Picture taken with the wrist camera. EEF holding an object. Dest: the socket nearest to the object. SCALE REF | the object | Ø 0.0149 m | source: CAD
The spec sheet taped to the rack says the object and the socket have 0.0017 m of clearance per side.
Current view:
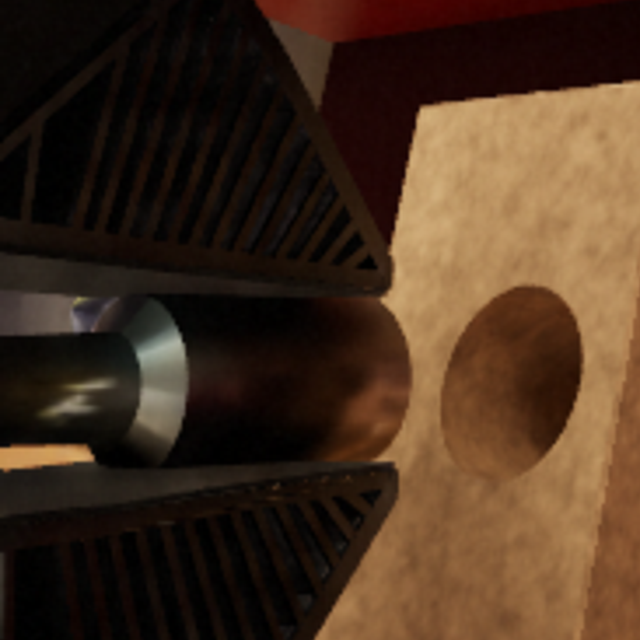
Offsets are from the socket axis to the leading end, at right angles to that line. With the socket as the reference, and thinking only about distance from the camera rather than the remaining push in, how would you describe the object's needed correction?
Closer to the camera

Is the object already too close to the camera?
No

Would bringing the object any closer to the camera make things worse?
No

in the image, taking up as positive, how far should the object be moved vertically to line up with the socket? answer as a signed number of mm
+3.0 mm

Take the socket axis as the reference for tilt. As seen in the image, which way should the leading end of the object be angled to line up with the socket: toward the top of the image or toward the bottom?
bottom

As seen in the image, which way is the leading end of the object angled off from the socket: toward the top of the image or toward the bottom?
top
